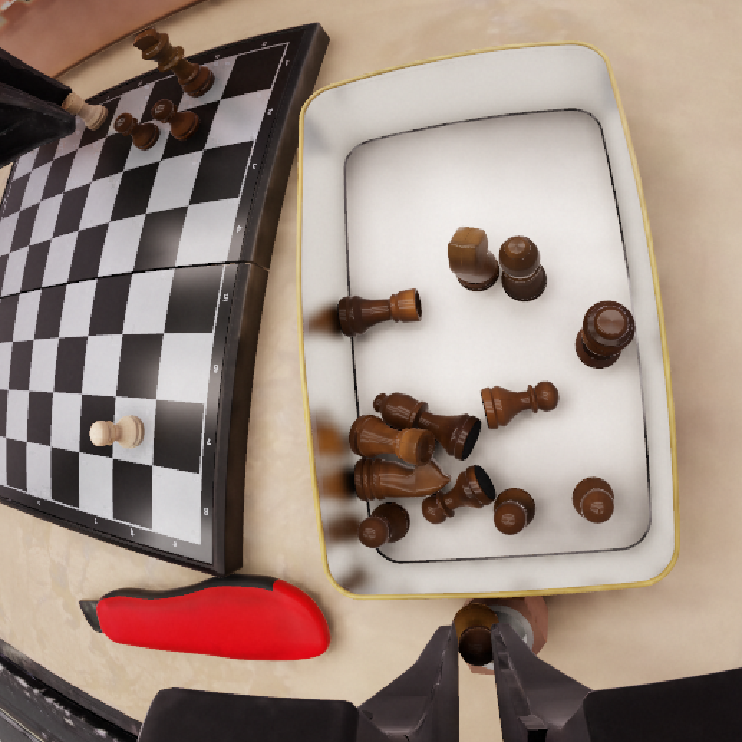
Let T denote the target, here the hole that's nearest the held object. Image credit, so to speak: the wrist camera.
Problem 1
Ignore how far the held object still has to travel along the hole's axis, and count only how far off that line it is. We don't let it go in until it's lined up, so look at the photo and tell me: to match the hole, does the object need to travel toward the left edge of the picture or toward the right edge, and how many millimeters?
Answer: Toward the right edge, 9 mm

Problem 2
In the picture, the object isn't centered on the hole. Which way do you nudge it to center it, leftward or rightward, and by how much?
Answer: Rightward, 9 mm

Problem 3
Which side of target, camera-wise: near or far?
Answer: Near.

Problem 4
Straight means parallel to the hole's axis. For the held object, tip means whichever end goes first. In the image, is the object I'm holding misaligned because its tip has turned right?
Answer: No

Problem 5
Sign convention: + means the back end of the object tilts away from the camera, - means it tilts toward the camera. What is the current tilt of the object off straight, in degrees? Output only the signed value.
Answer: -8

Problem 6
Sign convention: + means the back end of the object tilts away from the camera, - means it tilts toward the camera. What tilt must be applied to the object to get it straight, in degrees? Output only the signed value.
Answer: +8

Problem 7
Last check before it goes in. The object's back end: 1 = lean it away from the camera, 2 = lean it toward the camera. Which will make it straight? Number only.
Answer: 1
